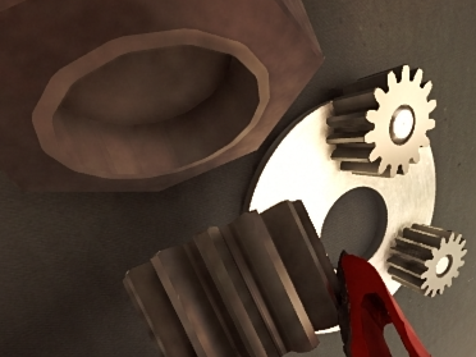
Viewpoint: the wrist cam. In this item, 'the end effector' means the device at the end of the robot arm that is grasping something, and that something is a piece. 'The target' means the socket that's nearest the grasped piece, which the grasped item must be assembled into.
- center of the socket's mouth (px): (171, 128)
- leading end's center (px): (217, 239)
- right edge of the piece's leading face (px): (298, 203)
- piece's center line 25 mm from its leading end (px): (263, 335)
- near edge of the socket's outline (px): (138, 49)
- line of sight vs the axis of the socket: 61°
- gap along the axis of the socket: 27.5 mm
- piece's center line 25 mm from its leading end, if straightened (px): (259, 338)
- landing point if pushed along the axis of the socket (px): (171, 128)
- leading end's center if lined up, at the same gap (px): (217, 239)

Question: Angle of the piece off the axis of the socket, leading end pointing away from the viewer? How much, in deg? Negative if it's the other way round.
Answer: 0

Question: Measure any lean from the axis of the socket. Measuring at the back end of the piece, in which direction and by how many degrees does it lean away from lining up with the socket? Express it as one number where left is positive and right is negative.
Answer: -3°

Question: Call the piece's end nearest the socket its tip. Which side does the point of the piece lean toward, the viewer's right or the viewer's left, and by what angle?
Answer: The viewer's left, 3°
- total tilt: 3°
